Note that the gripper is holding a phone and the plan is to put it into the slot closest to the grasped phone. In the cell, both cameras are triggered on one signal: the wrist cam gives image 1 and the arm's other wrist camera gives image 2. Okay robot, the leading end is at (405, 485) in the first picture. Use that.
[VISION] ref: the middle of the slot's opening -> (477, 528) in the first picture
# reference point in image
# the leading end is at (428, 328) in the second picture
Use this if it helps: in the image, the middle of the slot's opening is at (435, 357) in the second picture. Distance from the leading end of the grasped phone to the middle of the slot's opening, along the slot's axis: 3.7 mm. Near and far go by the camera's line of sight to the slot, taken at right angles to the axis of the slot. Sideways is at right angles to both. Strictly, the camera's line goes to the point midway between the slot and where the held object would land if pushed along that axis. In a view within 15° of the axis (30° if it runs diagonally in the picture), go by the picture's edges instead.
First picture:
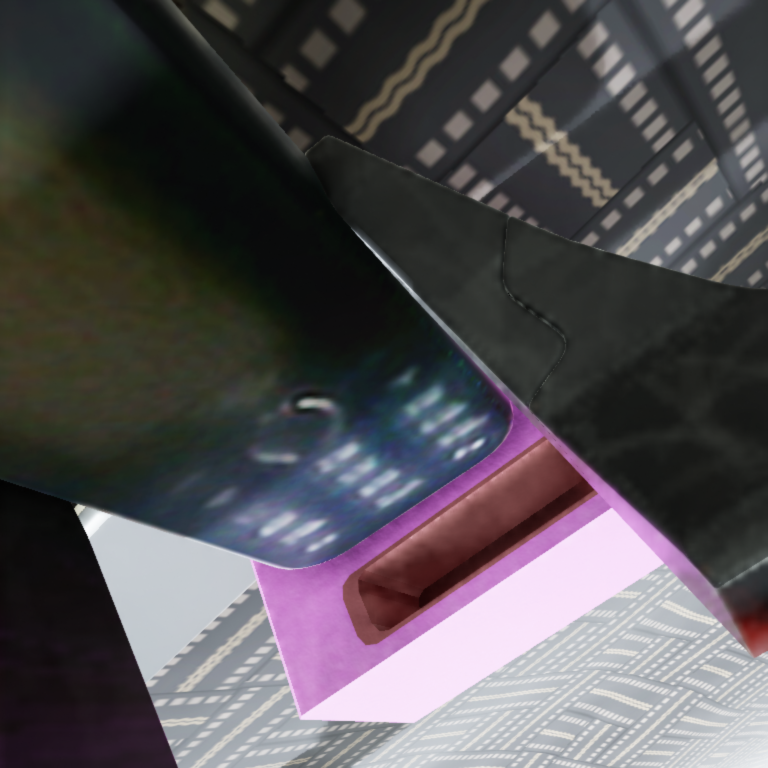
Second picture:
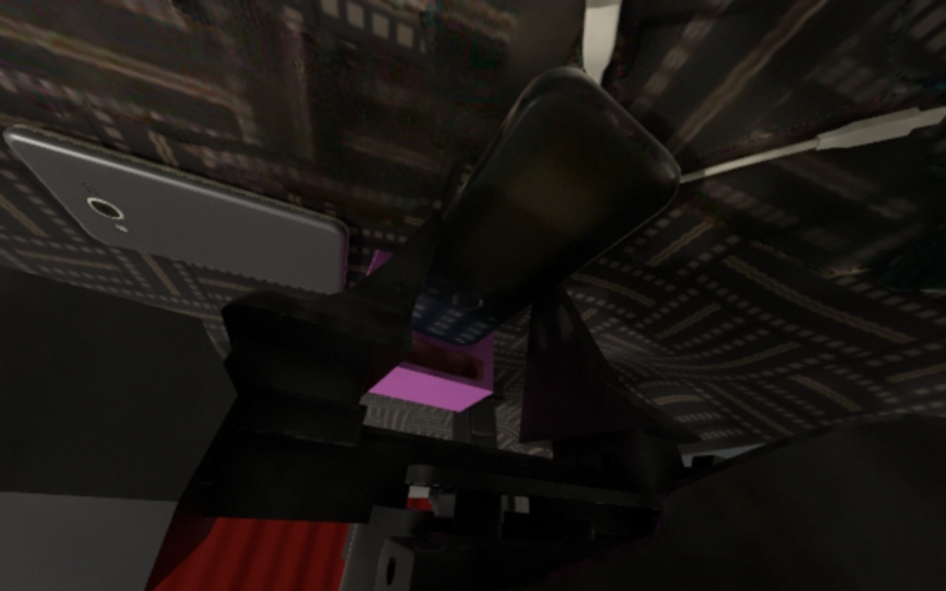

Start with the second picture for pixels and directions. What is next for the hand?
Tilt the phone's back end 3.8° to the left, pivoting on its leading end. Move the phone 14.3 mm to the right and 9.9 mm nearer to the camera. Then push it straight in.
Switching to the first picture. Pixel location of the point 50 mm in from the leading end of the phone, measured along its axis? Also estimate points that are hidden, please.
(262, 395)
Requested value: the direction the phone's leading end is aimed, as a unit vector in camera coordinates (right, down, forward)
[0.46, 0.39, 0.80]
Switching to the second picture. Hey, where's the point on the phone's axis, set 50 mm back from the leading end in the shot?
(470, 285)
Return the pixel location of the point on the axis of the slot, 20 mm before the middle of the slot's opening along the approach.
(448, 343)
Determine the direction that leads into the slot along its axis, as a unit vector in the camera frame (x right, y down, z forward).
[-0.47, 0.54, 0.70]
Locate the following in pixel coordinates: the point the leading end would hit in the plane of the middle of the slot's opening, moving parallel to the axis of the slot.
(426, 331)
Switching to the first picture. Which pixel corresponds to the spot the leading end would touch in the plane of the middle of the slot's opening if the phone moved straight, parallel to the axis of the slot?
(414, 490)
